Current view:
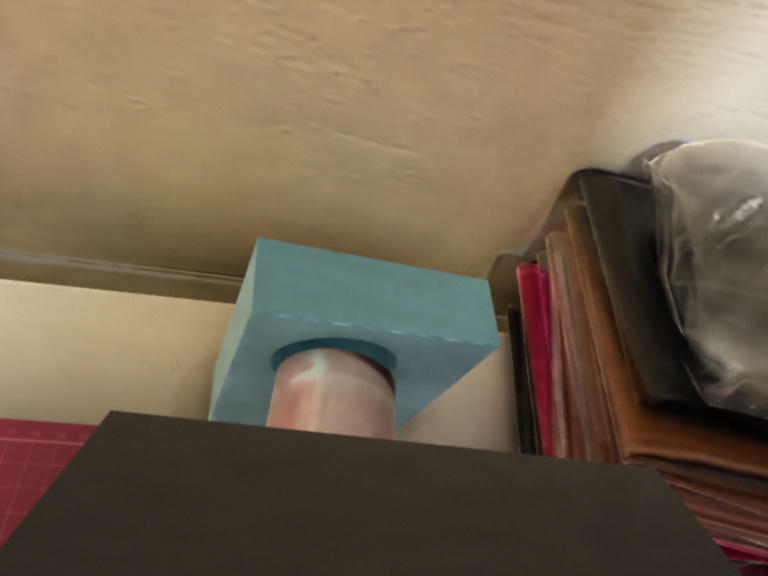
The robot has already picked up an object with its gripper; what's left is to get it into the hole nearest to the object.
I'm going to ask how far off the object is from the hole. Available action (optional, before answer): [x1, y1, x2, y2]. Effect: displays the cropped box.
[200, 230, 470, 500]
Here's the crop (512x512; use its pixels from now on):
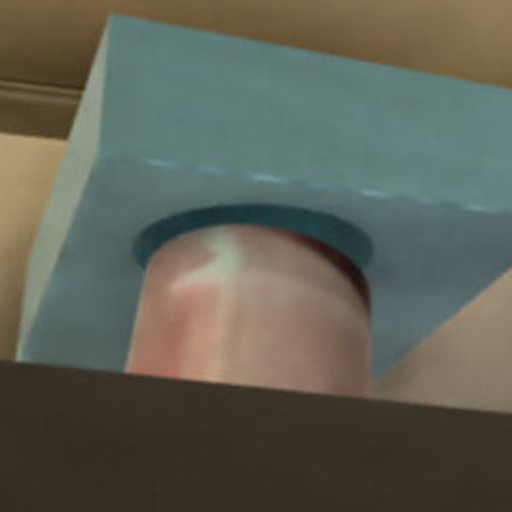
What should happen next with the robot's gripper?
Tilt the object's rear end 5° to the right and 14° away from the viewer, pivoting on its leading end. Then slide it straight in.
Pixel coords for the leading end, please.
(259, 289)
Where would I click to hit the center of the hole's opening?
(255, 253)
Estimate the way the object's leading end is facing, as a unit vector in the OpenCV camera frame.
[0.02, -0.67, 0.74]
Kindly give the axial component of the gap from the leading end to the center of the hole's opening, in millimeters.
7.8 mm
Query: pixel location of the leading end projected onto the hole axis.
(255, 290)
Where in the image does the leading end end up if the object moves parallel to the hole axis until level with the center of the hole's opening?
(258, 252)
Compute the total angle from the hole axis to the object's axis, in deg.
15°
